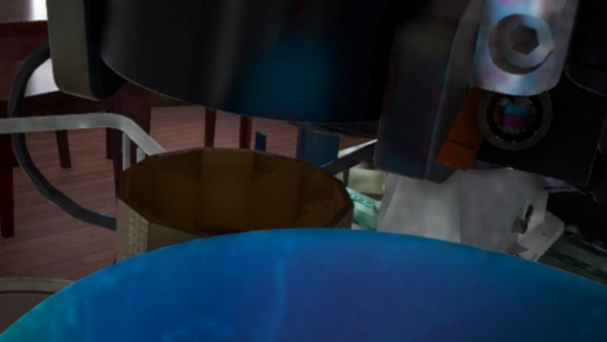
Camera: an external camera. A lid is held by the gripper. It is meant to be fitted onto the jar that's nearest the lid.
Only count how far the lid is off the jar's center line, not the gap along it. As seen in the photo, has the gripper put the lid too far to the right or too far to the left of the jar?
It has put it too far to the right.

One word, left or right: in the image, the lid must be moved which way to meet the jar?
left

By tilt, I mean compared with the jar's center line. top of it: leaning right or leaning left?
right

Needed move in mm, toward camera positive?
-8.9 mm

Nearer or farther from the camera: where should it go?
farther
